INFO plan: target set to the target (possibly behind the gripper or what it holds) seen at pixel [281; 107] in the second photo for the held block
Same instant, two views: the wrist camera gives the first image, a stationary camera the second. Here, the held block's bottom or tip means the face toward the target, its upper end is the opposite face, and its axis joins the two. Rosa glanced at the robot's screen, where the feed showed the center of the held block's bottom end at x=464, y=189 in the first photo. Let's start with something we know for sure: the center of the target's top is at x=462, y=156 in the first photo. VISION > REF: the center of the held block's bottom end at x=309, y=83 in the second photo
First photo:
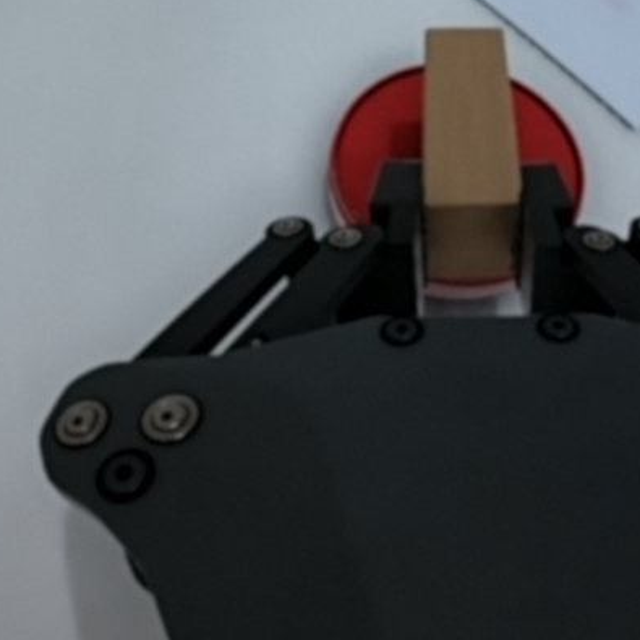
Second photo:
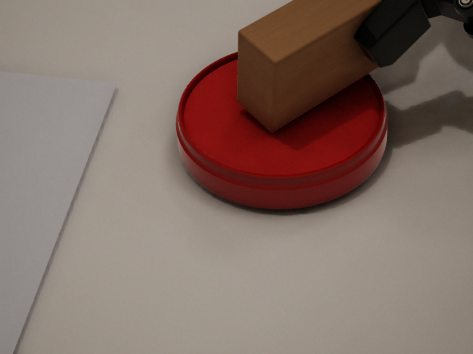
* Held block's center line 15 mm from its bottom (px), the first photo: x=466, y=149
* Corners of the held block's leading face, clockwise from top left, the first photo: x=427, y=115, x=494, y=115, x=508, y=277, x=427, y=279
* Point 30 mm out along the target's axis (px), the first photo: x=486, y=73
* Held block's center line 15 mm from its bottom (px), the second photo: x=312, y=48
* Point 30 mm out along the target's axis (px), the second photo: x=278, y=26
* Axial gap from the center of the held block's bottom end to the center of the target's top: 3.1 mm
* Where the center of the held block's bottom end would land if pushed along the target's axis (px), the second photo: x=309, y=91
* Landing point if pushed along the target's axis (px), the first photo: x=462, y=196

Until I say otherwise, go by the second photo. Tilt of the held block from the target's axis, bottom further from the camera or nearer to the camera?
Further

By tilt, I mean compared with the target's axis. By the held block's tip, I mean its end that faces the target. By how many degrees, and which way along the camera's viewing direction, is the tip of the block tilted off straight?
7° away from the camera

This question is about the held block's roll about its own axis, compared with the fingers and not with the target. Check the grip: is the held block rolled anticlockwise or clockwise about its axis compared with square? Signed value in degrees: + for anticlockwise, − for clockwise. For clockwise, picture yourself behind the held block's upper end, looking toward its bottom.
1

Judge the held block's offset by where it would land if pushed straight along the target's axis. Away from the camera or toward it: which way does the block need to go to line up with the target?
toward

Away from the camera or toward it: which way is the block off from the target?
away

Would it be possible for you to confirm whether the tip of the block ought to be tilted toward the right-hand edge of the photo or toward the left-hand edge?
It ought to be tilted toward the right-hand edge.

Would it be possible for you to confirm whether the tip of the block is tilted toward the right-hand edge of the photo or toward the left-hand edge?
It is tilted toward the left-hand edge.
